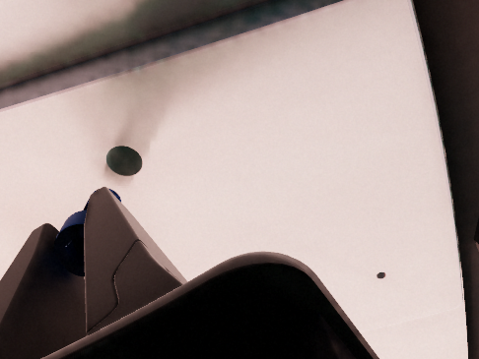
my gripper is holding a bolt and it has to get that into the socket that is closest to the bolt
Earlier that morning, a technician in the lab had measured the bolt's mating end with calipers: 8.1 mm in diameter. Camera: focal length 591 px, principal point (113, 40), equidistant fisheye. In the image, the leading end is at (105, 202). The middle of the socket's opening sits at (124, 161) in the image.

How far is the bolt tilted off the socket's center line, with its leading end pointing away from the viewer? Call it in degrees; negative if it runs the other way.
19
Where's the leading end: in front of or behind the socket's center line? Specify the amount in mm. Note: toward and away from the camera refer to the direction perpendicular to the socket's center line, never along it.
behind, 9.8 mm
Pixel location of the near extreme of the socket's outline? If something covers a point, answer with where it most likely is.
(129, 147)
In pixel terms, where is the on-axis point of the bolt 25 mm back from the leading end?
(86, 244)
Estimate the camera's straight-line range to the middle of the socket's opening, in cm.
14.7 cm
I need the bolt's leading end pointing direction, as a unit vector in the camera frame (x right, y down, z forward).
[0.15, -0.10, 0.98]
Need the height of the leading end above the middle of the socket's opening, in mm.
5.8 mm
